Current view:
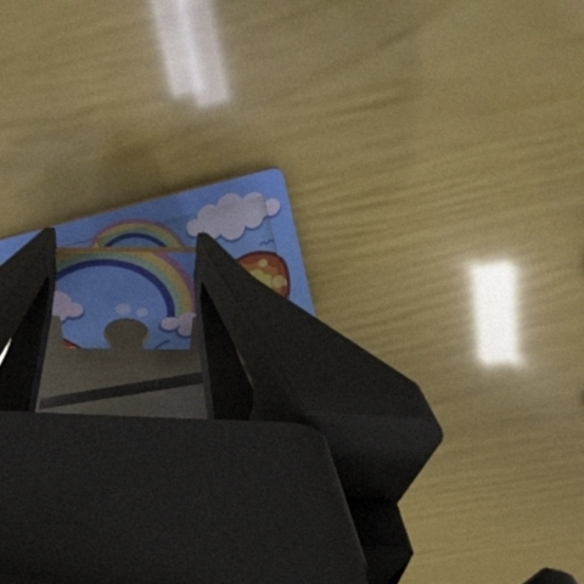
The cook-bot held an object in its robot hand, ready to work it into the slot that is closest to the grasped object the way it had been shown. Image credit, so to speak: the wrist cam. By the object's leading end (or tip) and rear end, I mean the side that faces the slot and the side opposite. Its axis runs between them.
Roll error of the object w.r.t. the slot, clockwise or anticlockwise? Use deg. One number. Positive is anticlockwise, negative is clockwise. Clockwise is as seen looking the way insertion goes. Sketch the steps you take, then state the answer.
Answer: Across its leading end, its midline runs from [64, 345] to [189, 346]
Matched to the slot, that would run from [64, 345] to [189, 347]
So it's rolled about 0°
Answer: 0

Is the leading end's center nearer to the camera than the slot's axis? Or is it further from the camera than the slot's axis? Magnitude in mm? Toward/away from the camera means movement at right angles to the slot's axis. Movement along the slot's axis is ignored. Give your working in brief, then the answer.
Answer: Leading end at [126, 346], slot at [139, 387]
Gap along the axis ≈ 14.0 mm
Pushed straight in, it lands at [138, 371]
Its miss has a component of 15.4 px further from the camera
Scale that way ≈ 2.39 px/mm
Offset = 15.4 / 2.39 = 6.4 mm
Answer: further, 6.4 mm

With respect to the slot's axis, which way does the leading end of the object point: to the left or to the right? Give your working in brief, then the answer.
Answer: Leading end at [126, 346]
30 mm back along its center line: [125, 280]
If it were straight, that would be at [98, 284]
The difference has a component of 26.2 px to the right
At about 3.26 px/mm, that's 26.2 / 3.26 = 8.0 mm
Its rear end leans asin(8.0 / 30) = 15° that way, so its leading end points to the left
Answer: left
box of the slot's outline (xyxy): [38, 364, 250, 409]
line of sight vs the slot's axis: 38°
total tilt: 16°
